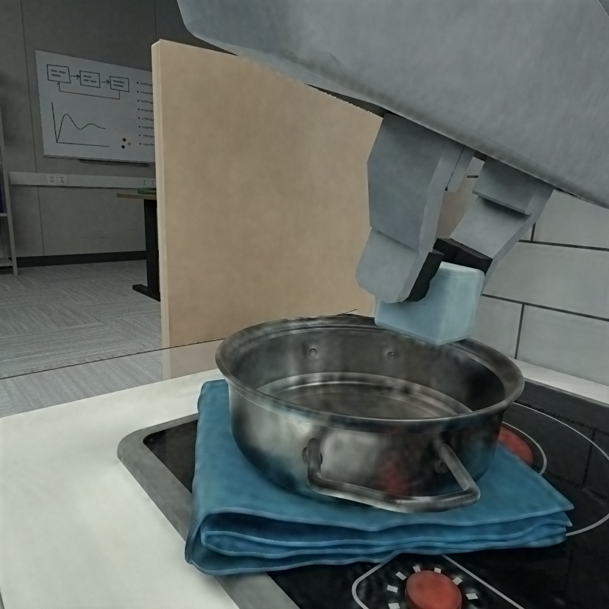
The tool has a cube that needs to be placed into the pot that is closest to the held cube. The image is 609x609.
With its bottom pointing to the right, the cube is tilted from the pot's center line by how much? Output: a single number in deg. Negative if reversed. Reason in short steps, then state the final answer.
Bottom at (421, 332)
10 mm back along its center line: (427, 303)
If it were straight, that would be at (423, 303)
The difference has a component of 3.7 px to the right
At about 3.12 px/mm, that's 3.7 / 3.12 = 1.2 mm
Its top leans asin(1.2 / 10) = 7° that way, so its bottom points to the left
=> -7

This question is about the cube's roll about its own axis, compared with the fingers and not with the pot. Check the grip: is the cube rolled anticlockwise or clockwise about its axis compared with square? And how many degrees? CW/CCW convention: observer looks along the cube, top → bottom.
3 degrees anticlockwise

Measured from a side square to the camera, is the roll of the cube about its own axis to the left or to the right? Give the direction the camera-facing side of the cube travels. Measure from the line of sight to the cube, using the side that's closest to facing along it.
Left

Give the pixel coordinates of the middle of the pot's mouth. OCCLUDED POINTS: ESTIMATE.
(364, 354)

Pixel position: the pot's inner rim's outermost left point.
(229, 341)

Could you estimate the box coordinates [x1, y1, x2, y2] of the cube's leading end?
[371, 319, 470, 348]

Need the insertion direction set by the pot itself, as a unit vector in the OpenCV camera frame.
[-0.03, 0.97, 0.23]

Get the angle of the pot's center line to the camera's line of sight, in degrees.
71

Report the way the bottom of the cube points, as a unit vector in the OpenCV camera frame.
[-0.16, 0.96, 0.22]

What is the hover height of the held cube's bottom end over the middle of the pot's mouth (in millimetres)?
8.9

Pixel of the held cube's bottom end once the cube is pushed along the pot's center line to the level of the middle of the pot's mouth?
(419, 357)

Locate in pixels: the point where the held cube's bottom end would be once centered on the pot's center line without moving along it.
(366, 329)
